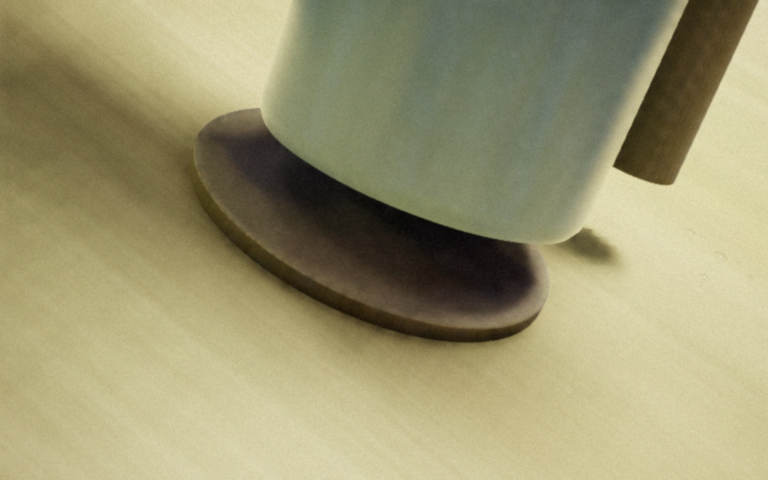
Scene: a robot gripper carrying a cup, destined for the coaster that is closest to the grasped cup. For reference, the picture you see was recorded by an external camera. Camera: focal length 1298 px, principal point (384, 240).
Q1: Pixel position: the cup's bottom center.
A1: (420, 166)

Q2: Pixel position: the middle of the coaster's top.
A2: (377, 207)

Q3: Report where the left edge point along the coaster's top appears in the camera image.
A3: (202, 124)

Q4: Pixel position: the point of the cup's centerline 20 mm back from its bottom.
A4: (452, 86)

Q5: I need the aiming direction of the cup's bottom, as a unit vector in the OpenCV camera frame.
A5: [-0.35, 0.89, 0.31]

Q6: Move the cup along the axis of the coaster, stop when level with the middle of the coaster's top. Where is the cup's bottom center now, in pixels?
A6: (398, 213)

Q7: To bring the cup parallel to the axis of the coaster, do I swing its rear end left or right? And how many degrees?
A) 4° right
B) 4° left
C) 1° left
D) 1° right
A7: A

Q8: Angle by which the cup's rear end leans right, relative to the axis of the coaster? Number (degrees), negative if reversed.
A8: -4

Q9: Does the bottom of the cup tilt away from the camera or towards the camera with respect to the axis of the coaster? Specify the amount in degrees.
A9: 8° towards

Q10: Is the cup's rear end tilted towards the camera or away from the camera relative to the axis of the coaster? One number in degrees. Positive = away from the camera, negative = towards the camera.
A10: +8

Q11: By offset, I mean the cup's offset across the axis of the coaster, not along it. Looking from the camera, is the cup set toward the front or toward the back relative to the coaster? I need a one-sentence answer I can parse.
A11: It is set toward the back.

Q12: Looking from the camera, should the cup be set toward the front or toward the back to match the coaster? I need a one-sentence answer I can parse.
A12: It should be set toward the front.

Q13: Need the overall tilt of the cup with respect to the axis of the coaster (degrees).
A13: 9
